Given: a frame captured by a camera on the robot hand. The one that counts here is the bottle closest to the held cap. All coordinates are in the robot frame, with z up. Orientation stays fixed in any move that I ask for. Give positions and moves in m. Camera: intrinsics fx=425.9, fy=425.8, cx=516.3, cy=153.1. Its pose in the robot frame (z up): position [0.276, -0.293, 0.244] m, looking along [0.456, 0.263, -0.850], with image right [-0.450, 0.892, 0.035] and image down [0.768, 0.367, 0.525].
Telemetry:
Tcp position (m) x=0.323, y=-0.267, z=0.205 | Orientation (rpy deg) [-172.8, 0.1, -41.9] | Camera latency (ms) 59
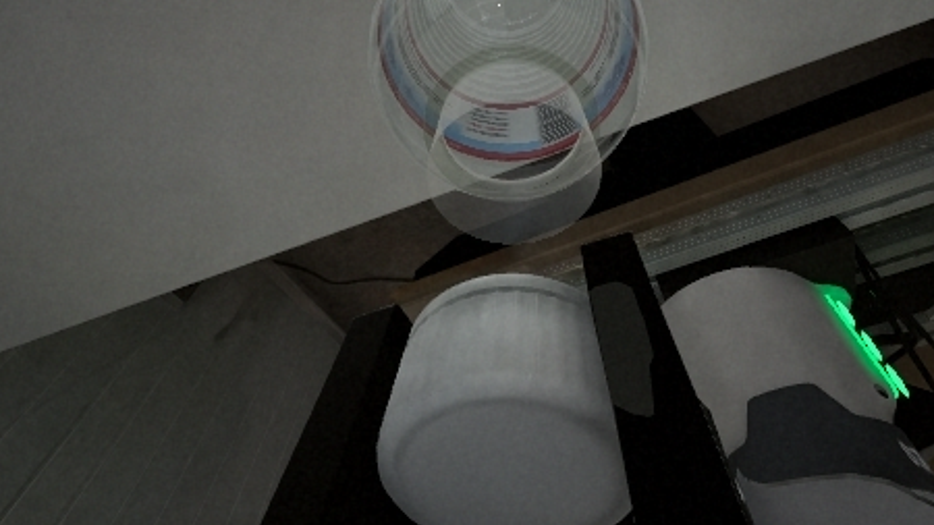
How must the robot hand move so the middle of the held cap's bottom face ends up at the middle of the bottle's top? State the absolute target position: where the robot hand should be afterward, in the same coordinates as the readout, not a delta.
x=0.307, y=-0.275, z=0.176
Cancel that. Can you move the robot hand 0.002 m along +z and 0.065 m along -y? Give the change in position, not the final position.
x=0.000, y=-0.065, z=0.002
